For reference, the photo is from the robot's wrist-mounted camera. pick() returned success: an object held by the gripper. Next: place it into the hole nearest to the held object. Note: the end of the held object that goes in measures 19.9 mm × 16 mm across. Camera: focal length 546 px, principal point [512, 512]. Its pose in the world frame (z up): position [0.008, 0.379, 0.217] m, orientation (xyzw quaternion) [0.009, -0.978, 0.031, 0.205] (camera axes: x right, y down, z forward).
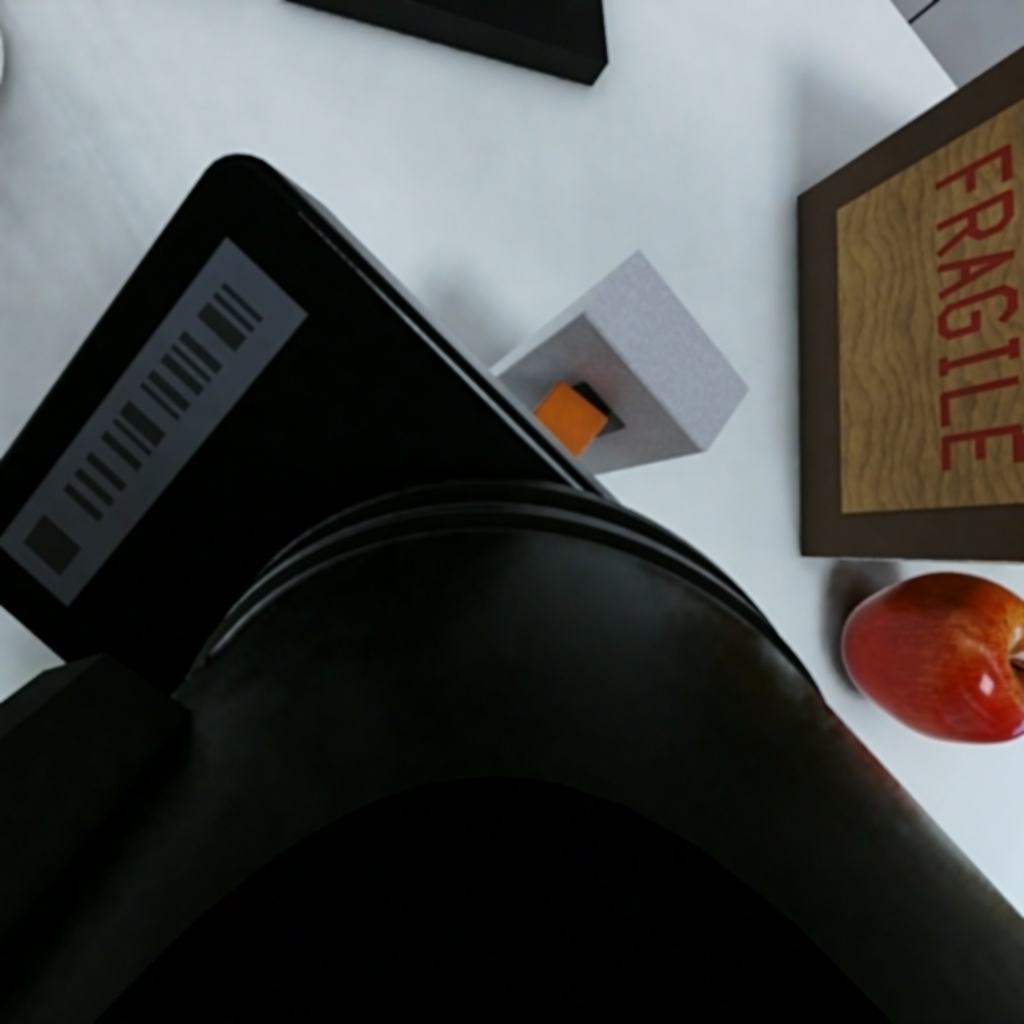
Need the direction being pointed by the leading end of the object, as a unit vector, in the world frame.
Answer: [-0.64, -0.77, 0.03]
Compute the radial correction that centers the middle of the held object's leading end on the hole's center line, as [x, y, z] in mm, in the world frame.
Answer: [-1.9, 1.6, 0.1]
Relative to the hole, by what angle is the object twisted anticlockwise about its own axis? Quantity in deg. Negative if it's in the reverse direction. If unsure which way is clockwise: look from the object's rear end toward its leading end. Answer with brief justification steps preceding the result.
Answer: Across its leading end, its midline runs from [551, 393] to [597, 431]
Matched to the hole, that would run from [554, 391] to [593, 433]
So it's rolled about 15° anticlockwise
Answer: 15
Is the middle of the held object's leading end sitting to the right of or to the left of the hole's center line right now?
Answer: left
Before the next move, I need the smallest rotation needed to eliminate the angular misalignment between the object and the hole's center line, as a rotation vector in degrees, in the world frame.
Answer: [1, -1, 0]
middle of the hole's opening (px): [585, 412]
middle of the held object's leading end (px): [574, 412]
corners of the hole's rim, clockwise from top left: [547, 399], [585, 380], [627, 427], [585, 441]
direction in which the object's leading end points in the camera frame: [0.60, -0.75, 0.28]
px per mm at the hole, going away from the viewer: 1.9
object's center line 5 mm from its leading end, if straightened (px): [564, 425]
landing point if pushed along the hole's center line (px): [579, 406]
